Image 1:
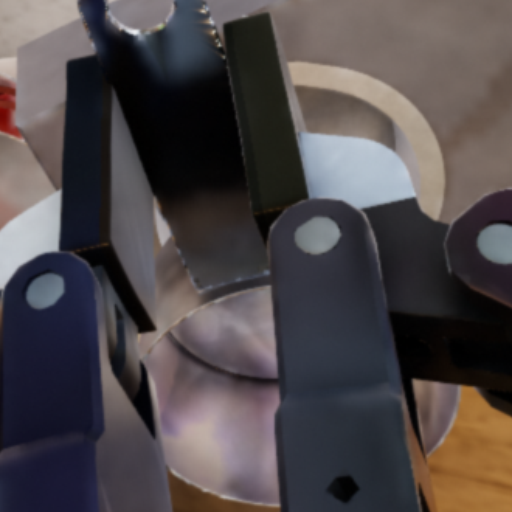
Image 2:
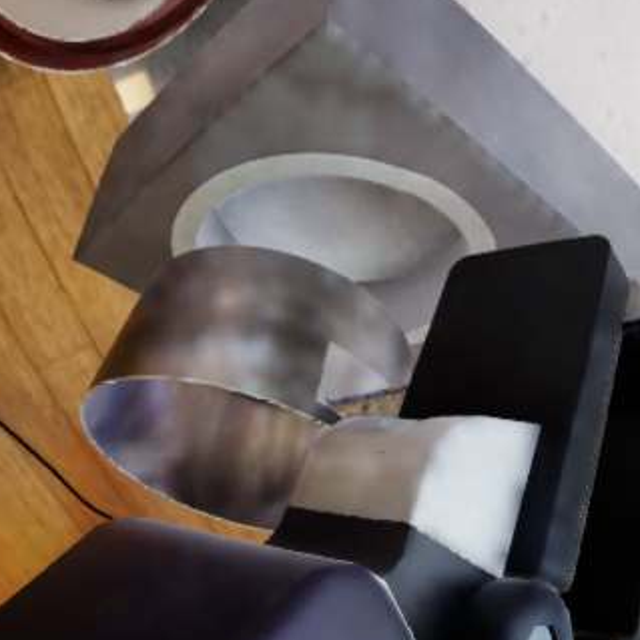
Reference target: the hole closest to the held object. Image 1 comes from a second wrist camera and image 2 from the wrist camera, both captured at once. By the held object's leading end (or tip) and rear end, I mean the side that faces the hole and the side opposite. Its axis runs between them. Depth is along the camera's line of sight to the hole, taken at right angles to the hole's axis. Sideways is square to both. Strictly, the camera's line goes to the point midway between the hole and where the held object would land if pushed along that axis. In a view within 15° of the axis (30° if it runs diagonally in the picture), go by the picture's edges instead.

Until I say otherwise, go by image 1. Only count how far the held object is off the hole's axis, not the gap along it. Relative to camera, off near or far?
Far
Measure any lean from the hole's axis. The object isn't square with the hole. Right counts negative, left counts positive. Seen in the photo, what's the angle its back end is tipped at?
8°
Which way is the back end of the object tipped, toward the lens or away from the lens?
Away from the lens
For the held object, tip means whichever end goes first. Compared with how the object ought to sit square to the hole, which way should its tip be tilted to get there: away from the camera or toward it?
Away from the camera
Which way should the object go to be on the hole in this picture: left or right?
right
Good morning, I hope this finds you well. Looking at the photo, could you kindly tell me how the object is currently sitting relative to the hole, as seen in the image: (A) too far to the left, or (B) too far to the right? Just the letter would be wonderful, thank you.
A
